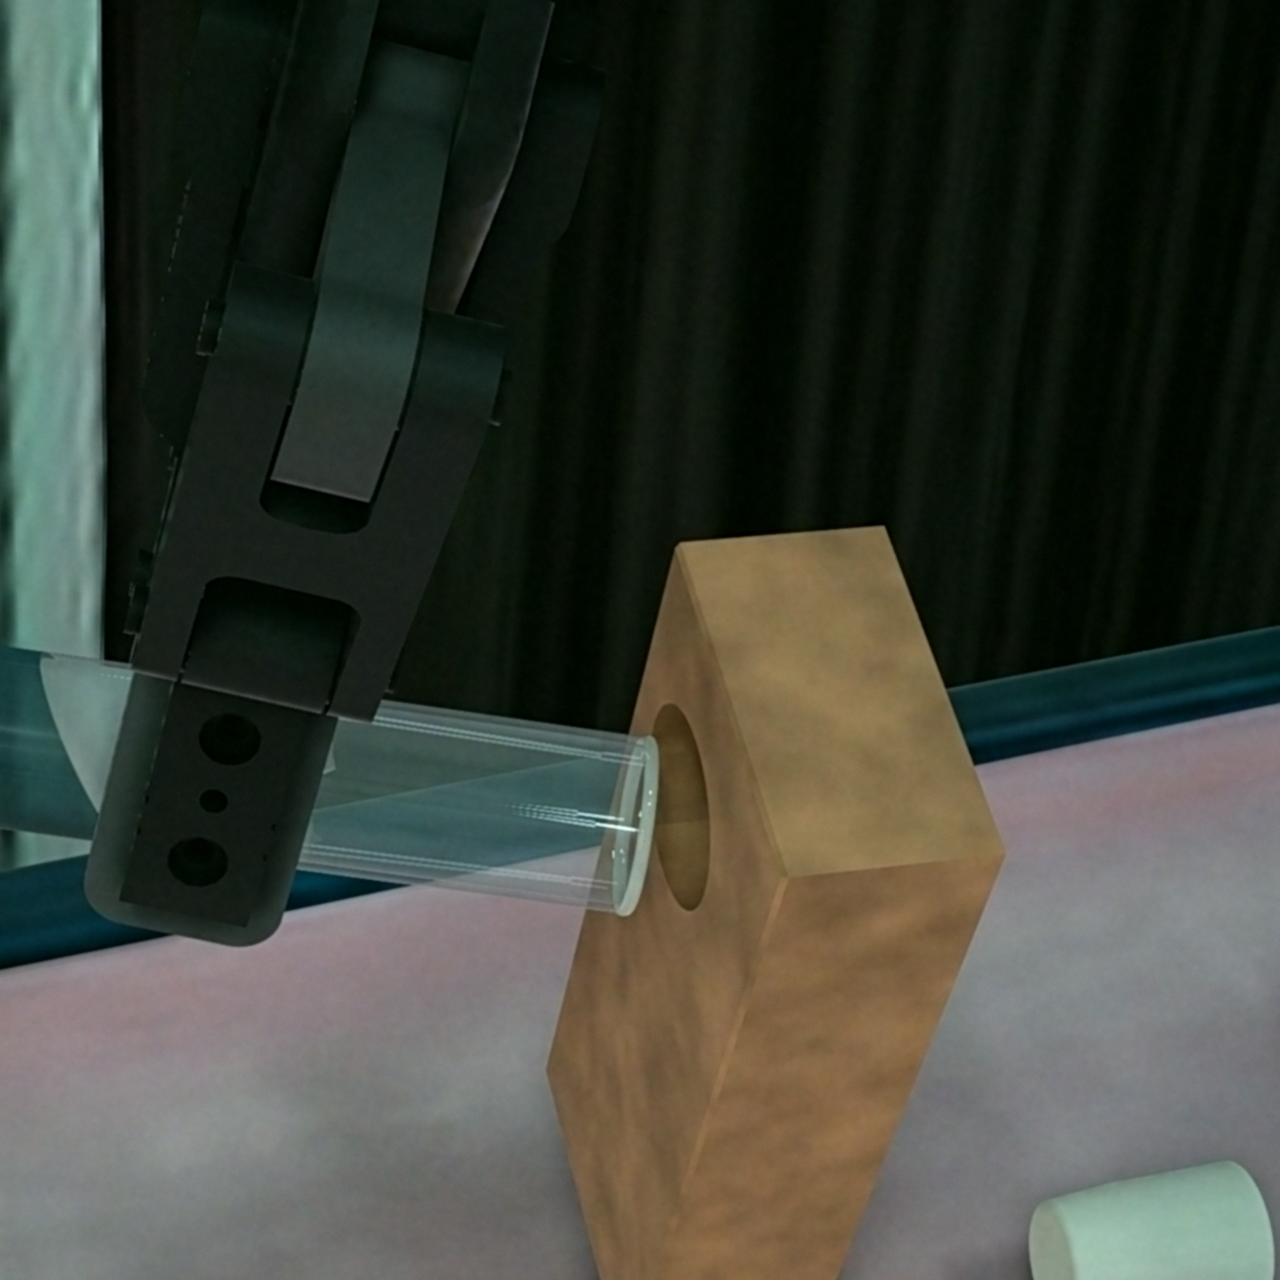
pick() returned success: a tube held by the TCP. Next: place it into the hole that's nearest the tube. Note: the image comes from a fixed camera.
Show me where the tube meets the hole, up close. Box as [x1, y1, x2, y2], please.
[290, 650, 760, 1120]
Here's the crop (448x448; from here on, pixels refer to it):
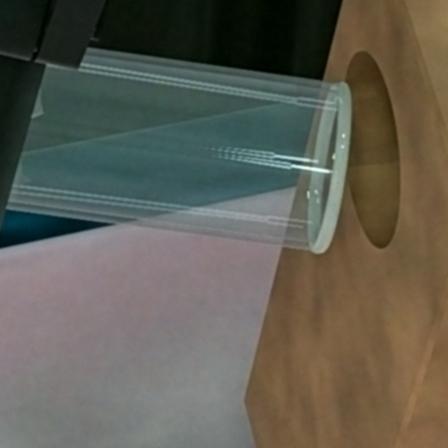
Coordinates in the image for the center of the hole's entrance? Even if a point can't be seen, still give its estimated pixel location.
[370, 149]
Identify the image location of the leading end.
[335, 168]
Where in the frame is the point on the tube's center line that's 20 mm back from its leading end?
[171, 145]
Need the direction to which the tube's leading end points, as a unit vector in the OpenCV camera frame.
[0.98, 0.14, 0.12]
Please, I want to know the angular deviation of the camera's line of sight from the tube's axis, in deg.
82.6°
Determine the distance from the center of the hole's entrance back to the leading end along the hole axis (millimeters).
3.7 mm
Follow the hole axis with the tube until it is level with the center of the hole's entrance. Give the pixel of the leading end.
[365, 164]
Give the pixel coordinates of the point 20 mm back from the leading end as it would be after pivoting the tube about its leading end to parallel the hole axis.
[173, 185]
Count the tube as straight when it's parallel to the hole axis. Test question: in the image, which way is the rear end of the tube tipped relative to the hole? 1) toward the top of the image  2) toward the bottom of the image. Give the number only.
1
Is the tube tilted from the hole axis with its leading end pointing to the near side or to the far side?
near side
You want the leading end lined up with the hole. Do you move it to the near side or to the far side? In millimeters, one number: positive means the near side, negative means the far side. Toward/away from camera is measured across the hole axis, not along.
3.1
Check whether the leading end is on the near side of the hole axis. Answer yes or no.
no
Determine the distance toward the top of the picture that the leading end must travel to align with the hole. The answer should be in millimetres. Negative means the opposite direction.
1.8
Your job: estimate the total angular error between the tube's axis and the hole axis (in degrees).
15.8°
